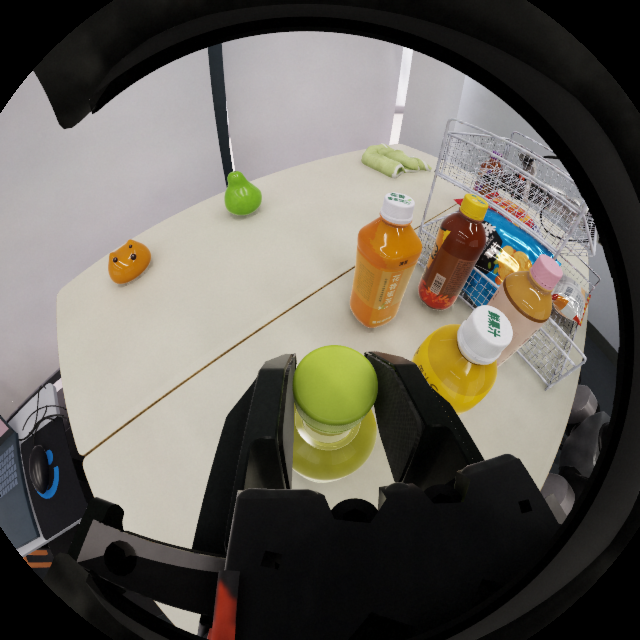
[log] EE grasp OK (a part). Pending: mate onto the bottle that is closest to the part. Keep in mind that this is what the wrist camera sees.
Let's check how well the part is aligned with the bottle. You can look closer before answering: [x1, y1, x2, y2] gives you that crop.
[290, 350, 410, 470]
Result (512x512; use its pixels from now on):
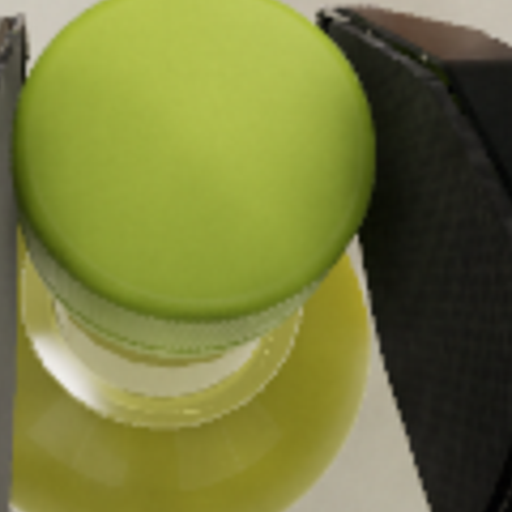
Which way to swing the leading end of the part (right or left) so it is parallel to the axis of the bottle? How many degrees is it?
right, 1.4°
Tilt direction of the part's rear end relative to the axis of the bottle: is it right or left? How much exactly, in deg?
right, 1.4°
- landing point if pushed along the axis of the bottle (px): (175, 229)
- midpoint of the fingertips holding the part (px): (173, 19)
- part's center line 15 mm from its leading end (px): (193, 149)
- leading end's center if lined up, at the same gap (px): (174, 221)
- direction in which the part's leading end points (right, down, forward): [-0.03, 0.54, 0.84]
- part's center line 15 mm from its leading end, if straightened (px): (190, 139)
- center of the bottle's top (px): (170, 248)
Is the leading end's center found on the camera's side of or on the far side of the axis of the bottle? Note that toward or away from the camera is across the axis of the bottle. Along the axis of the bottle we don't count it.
far side
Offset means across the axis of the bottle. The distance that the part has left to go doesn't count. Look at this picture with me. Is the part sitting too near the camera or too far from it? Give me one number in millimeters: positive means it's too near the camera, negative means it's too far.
-2.0 mm
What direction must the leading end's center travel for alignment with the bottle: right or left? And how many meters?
left, 0.0002 m
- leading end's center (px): (180, 201)
